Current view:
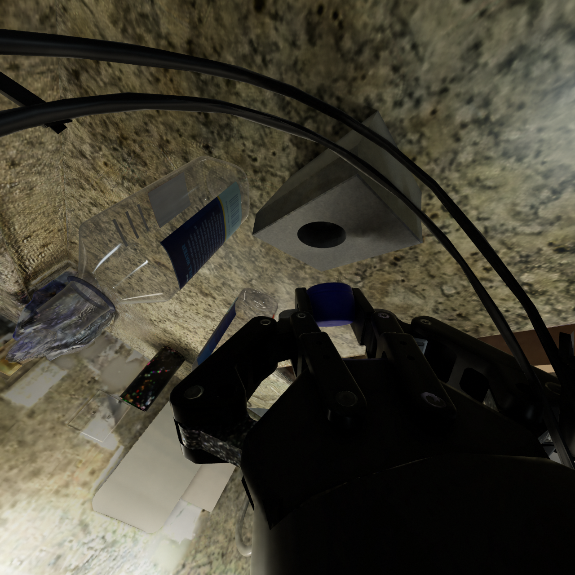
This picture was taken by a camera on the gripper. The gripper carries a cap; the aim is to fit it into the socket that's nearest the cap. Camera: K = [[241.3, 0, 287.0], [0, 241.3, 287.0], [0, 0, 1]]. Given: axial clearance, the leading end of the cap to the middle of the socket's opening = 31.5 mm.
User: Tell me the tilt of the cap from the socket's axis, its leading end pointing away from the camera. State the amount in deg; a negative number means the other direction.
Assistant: -3
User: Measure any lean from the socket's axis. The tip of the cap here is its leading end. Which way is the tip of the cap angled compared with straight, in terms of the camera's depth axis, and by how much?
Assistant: Toward the camera, 3°
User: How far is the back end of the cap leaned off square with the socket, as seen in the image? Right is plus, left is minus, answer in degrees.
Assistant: 9°
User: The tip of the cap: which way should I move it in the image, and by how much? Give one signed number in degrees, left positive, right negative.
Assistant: -9°
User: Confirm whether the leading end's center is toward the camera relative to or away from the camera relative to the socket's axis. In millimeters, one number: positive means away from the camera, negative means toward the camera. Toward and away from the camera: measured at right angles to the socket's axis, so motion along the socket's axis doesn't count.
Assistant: 13.9
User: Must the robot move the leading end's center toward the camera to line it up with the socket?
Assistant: yes
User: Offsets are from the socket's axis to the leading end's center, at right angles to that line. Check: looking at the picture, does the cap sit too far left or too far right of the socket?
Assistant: Too far right
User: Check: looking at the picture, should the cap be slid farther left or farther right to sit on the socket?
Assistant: Farther left
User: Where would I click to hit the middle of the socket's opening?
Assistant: (321, 236)
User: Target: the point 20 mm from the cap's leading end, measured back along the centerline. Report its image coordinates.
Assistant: (331, 318)
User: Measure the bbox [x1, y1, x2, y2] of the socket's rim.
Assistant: [297, 221, 346, 248]
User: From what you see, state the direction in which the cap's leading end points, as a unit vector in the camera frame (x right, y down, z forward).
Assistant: [-0.04, -0.95, 0.30]
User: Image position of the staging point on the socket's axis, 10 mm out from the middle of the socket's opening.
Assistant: (320, 249)
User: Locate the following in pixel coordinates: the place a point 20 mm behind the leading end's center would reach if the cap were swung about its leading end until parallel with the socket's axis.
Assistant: (326, 318)
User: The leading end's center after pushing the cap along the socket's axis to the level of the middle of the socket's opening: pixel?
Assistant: (330, 247)
